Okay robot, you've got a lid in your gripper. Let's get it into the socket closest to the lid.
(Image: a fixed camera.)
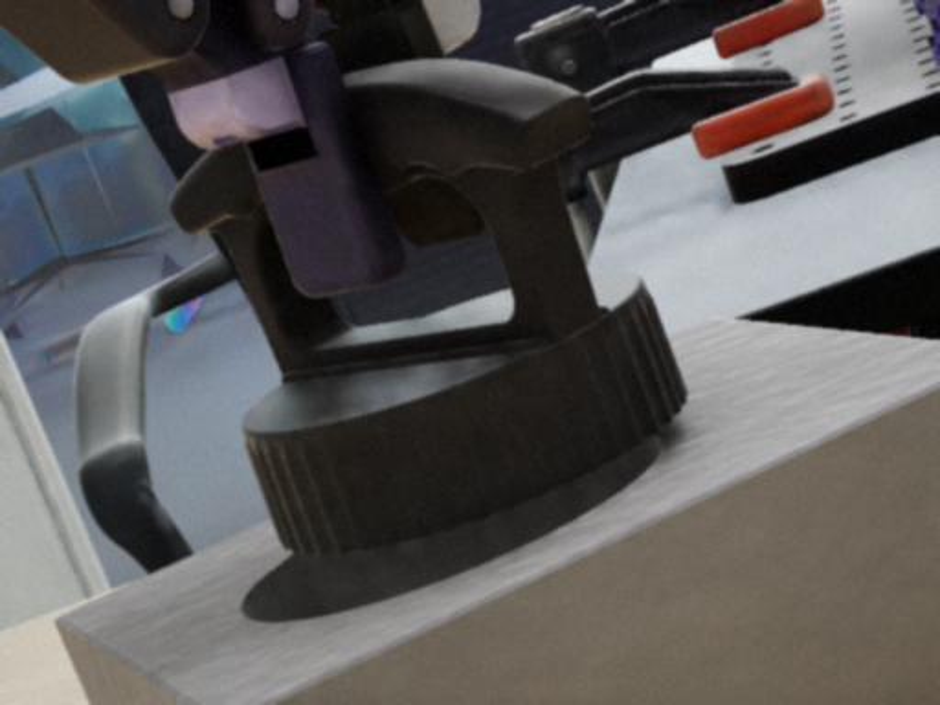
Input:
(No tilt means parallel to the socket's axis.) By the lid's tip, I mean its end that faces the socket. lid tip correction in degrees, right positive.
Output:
2
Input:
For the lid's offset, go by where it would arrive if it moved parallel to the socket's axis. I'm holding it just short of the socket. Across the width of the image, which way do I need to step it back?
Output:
To the left.
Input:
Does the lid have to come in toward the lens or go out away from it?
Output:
in
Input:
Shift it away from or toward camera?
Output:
Toward
